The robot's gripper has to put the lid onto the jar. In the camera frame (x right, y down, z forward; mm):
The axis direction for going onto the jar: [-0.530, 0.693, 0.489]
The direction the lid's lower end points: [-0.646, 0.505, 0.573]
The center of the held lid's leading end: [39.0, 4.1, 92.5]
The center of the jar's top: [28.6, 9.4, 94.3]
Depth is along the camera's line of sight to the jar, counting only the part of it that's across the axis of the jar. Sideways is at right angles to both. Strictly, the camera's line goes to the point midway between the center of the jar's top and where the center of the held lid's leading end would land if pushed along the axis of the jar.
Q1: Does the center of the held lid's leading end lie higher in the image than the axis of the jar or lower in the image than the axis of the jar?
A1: Lower
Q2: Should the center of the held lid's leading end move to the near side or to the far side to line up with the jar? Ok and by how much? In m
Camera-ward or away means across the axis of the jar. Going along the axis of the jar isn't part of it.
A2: 0.0051 m to the near side
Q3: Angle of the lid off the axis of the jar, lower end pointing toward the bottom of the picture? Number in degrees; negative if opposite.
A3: -13
